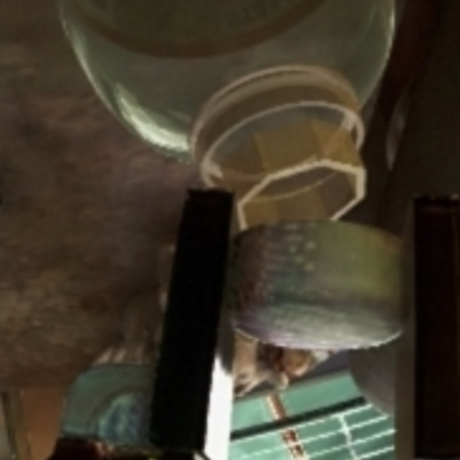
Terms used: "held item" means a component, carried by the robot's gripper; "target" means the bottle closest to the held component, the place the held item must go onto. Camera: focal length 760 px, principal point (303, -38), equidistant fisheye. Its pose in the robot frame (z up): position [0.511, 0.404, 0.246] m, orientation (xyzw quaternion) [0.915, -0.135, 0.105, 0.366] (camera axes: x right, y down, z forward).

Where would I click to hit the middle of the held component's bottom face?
(319, 257)

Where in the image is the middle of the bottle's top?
(300, 202)

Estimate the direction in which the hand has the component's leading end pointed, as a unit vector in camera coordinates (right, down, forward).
[0.05, -0.71, 0.70]

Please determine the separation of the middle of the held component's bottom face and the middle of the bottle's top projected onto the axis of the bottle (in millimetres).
9.0

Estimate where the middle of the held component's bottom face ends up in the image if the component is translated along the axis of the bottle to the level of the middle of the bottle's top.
(300, 205)

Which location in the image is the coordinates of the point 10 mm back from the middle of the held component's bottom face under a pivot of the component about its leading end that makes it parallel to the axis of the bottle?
(341, 318)

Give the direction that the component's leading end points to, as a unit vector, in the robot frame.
[0.34, 0.00, -0.94]

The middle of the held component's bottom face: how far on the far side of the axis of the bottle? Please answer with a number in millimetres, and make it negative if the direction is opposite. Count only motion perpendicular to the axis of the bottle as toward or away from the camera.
0.9

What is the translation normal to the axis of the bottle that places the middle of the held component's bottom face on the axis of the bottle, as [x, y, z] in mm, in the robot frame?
[0.1, 0.9, 0.0]

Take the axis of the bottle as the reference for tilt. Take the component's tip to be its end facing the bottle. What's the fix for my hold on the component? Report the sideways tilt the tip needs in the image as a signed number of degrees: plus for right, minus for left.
-20°

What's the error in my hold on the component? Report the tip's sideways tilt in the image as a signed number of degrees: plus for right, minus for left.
20°

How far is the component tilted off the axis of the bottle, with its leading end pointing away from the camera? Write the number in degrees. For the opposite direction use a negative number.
0

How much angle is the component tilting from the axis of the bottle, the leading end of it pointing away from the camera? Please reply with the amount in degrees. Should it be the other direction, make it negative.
0

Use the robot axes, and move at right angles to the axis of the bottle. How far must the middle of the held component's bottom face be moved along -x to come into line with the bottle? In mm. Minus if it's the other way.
-0.1
